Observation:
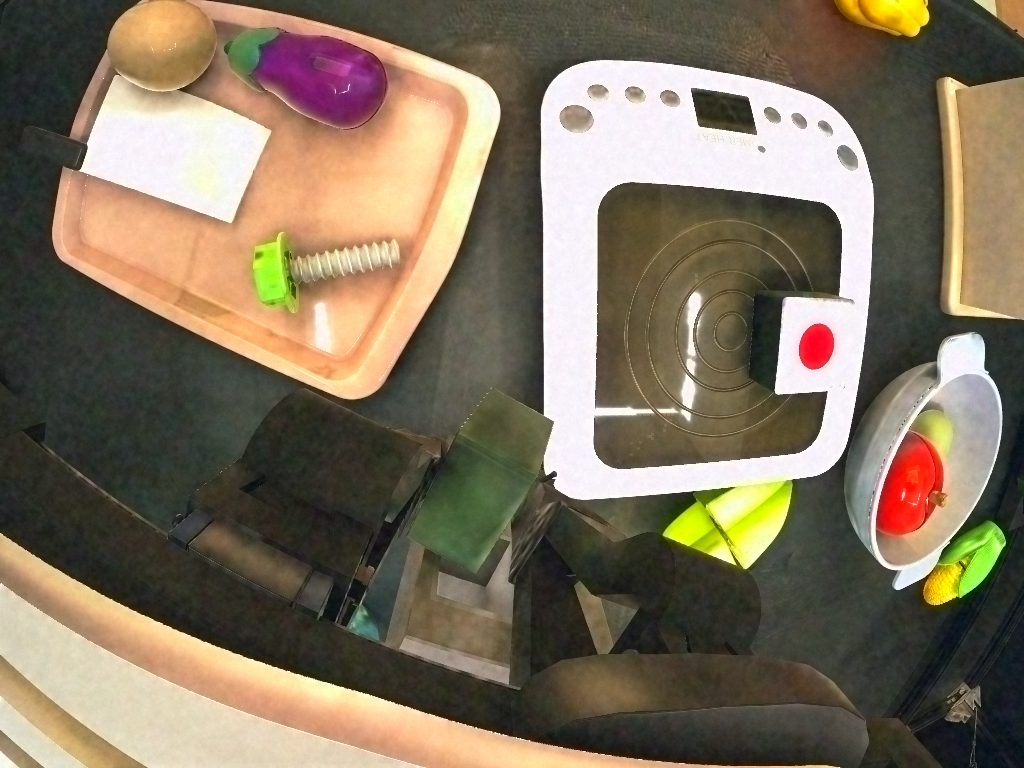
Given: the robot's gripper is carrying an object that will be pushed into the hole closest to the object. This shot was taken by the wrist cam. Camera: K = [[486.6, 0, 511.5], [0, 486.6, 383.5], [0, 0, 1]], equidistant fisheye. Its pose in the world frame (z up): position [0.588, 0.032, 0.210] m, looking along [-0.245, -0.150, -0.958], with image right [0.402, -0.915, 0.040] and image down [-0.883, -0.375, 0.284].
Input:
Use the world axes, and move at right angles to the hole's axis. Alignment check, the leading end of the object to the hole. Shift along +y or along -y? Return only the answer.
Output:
-y
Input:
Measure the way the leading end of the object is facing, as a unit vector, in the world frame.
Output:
[-0.99, 0.04, -0.12]
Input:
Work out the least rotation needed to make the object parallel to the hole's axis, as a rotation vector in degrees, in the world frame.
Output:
[0, 7, 2]
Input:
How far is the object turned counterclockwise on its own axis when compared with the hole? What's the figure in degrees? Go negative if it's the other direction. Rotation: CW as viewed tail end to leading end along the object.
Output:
-11.1
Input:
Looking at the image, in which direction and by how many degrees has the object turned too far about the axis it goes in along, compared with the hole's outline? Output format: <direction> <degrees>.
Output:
clockwise 11.1
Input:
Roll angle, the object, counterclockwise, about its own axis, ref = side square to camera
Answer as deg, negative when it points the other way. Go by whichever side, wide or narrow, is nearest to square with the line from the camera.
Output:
0.8
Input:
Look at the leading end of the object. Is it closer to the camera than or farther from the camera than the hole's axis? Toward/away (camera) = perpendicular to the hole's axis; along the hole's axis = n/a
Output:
farther
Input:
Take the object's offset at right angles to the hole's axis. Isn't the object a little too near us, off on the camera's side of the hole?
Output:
No
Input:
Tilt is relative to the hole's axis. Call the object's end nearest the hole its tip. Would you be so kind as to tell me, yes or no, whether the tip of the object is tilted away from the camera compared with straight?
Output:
Yes
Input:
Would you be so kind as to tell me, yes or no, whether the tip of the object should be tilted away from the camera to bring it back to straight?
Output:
No
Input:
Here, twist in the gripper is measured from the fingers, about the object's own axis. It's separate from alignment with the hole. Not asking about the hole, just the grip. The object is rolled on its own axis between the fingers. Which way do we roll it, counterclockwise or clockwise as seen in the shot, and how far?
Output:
Counterclockwise, 9.0°
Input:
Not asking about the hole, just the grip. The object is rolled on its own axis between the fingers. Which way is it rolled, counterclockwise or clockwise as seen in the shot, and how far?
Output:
Clockwise, 9.0°
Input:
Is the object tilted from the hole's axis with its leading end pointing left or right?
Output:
left
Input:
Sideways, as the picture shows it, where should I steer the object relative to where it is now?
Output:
Further right
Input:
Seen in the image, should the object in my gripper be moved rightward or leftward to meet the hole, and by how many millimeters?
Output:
Rightward, 11.1 mm
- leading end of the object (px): (458, 522)
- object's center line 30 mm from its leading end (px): (500, 446)
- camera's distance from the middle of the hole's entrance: 15.1 cm
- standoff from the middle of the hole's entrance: 8.4 mm
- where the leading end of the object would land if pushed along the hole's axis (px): (448, 542)
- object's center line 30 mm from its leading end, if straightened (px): (496, 439)
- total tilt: 7.1°
